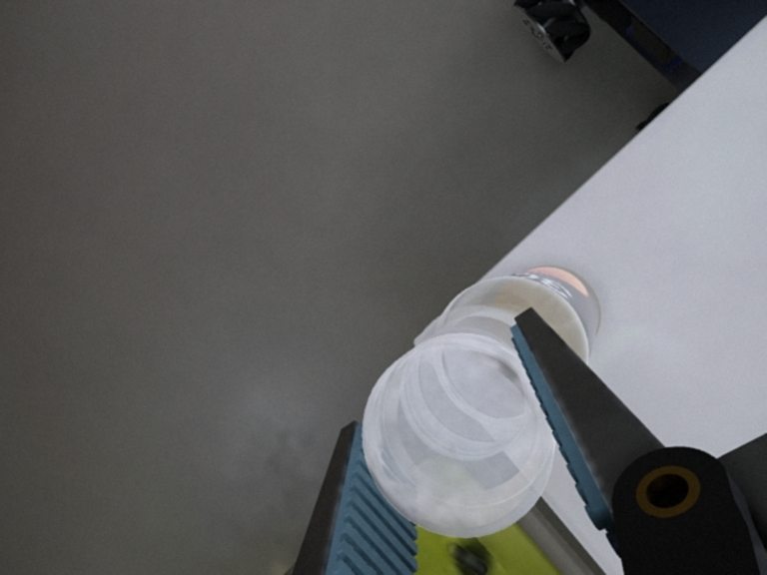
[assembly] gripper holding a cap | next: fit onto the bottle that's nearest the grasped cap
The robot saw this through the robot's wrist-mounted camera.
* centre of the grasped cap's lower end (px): (464, 420)
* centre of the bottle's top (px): (462, 394)
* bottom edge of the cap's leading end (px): (461, 508)
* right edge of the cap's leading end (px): (556, 430)
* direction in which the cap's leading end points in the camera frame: [0.29, 0.04, 0.96]
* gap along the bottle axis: 5.8 mm
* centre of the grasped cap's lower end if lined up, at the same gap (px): (455, 400)
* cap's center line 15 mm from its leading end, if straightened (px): (445, 441)
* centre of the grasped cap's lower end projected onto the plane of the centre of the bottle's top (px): (471, 412)
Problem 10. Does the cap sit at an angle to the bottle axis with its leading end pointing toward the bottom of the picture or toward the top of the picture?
down
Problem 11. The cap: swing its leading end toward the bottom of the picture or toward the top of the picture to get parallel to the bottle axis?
up
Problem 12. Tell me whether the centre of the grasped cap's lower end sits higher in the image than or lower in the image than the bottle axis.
lower
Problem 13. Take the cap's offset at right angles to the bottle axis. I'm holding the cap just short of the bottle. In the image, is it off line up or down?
down
